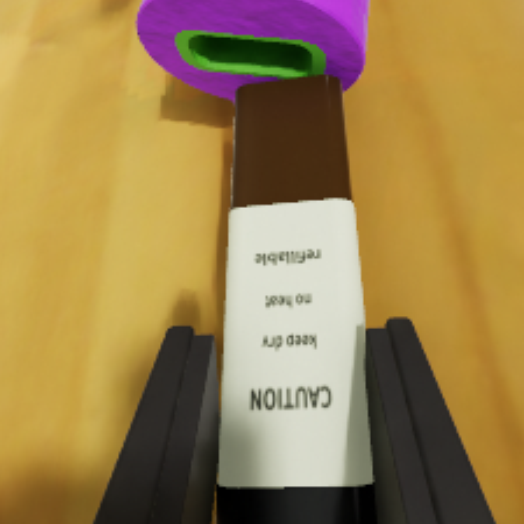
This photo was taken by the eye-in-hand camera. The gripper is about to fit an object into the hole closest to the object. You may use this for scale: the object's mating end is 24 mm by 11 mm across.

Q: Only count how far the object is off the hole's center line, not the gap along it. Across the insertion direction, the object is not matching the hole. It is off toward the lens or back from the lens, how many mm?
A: Back from the lens, 6 mm.
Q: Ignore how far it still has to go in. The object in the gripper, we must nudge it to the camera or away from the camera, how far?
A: To the camera, 6 mm.
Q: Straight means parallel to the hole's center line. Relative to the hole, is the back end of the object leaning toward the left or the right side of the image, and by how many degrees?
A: Toward the right side, 8.6 degrees
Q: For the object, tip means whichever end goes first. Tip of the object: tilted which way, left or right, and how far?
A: 8.6° to the left
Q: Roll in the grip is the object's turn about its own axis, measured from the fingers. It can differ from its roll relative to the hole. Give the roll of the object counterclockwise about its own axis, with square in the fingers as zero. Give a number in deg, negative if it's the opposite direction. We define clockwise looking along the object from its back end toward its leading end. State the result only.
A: +11.8
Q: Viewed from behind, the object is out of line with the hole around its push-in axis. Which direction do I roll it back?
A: Clockwise
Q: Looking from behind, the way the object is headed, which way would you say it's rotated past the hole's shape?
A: Counterclockwise.
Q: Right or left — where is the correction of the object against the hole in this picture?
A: Left
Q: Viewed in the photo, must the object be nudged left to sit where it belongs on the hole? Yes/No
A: Yes
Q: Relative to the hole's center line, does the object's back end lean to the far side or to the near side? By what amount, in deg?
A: 3.5° to the near side
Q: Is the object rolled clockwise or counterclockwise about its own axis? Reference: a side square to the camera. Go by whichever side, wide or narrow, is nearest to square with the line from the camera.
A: counterclockwise
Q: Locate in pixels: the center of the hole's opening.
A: (251, 57)
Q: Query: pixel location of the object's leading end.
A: (289, 91)
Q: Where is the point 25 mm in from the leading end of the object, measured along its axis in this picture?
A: (292, 200)
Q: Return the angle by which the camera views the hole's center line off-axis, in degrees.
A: 59.9
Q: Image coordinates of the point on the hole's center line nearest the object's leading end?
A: (248, 71)
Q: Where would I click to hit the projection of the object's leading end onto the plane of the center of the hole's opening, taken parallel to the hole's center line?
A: (291, 77)
